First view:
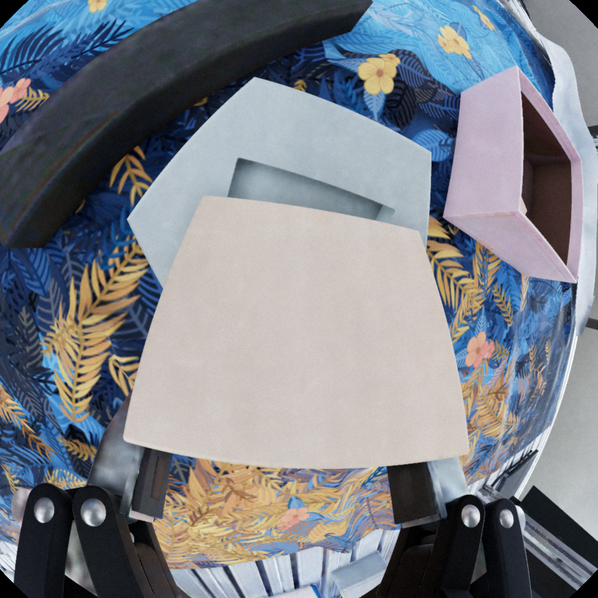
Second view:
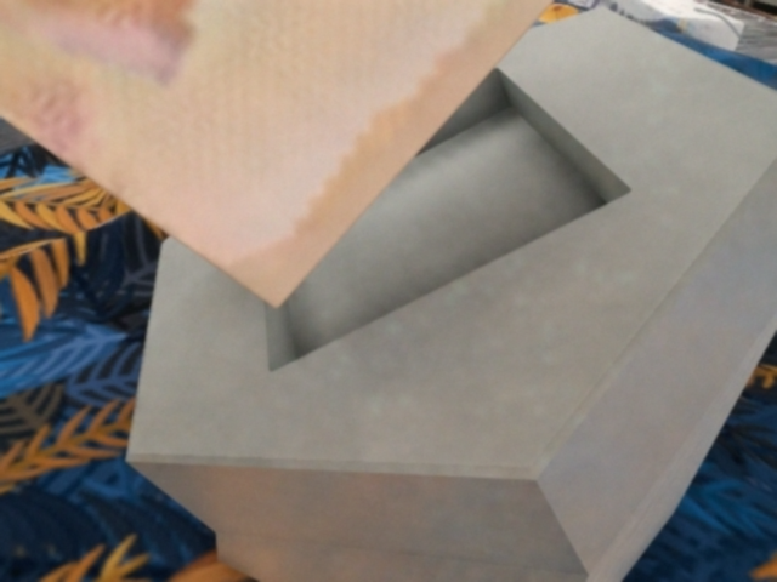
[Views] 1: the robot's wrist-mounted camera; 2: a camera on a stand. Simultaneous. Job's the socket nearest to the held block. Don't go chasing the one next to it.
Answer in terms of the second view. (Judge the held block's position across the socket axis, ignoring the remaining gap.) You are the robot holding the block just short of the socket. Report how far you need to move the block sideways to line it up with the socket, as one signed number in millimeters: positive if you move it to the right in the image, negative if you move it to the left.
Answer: -0.8 mm
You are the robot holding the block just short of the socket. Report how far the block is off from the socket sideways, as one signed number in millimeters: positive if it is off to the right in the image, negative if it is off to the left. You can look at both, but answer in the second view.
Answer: +0.8 mm
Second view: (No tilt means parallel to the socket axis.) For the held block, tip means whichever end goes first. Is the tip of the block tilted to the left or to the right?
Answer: The tip is tilted to the right.
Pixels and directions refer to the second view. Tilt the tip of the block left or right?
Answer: Left
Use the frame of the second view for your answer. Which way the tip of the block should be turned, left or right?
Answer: It should be turned to the left.
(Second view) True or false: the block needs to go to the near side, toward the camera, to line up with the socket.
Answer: True
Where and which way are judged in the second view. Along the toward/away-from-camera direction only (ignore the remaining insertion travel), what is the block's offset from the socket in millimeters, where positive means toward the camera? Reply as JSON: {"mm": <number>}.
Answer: {"mm": -1.1}
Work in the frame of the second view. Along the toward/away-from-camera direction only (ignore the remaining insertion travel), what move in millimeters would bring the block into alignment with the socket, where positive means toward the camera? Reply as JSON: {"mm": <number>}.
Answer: {"mm": 1.1}
